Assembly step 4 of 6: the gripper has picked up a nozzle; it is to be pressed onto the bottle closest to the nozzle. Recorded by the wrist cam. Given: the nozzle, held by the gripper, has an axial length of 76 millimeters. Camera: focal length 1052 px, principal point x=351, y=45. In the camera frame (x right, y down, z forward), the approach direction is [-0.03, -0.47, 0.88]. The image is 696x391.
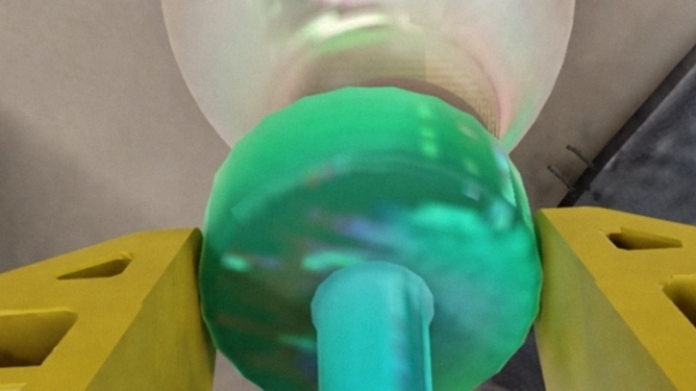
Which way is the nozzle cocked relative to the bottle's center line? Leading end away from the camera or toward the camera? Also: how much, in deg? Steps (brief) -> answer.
If it were straight, the nozzle would be seen about 38° from end-on
It's seen about 37° from end-on
Its rear end leans 38 - 37 = 1° toward the camera, so its leading end points away from the camera
Answer: away, 1°

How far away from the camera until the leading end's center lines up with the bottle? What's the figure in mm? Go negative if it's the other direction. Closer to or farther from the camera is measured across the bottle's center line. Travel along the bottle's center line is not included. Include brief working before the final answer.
Leading end at x=366, y=220, bottle at x=388, y=170
Gap along the axis ≈ 12.4 mm
Pushed straight on, it lands at x=361, y=151
Its miss has a component of 20.7 px toward the camera
Scale that way ≈ 7.45 px/mm
Offset = 20.7 / 7.45 = 2.8 mm
Answer: 2.8
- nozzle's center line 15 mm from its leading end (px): x=373, y=325
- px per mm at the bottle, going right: 8.9
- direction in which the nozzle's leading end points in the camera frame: [-0.03, -0.46, 0.89]
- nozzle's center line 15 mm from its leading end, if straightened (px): x=374, y=326
